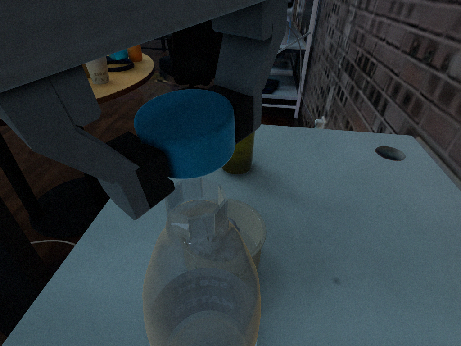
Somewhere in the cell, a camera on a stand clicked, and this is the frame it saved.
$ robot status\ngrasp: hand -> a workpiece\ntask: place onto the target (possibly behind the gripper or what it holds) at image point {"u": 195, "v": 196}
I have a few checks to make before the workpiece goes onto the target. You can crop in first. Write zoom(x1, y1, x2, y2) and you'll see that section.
zoom(100, 100, 280, 280)
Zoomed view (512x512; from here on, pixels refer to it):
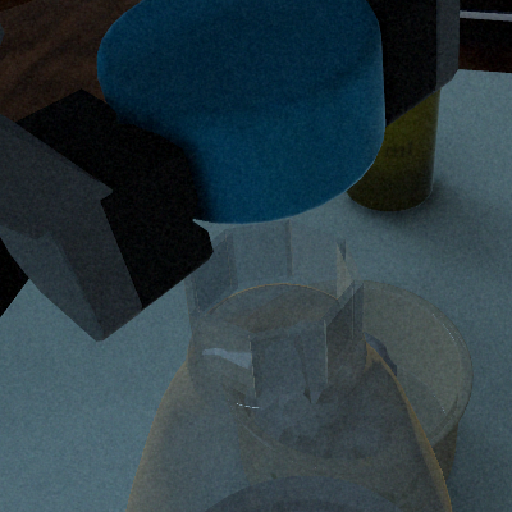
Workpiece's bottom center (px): (259, 139)
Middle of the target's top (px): (272, 274)
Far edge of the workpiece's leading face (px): (252, 69)
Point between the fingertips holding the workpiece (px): (266, 180)
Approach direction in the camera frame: [-0.02, 0.81, 0.59]
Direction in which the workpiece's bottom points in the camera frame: [0.05, 0.72, 0.69]
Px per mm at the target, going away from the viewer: 4.7
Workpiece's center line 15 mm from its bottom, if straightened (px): (250, 22)
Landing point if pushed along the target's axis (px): (270, 275)
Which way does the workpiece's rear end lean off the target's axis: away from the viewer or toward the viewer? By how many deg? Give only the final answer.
Toward, 7 deg
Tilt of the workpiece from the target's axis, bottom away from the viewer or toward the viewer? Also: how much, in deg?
Away, 7 deg
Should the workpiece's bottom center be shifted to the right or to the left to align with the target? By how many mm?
Right, 0.3 mm
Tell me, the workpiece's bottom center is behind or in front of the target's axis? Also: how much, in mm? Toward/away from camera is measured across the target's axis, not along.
In front, 0.3 mm
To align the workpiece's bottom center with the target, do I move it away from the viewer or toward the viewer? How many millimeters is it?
Away, 0.3 mm
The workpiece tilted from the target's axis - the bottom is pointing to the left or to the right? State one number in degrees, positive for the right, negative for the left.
5
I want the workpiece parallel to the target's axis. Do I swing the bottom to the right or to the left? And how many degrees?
Left, 5 deg
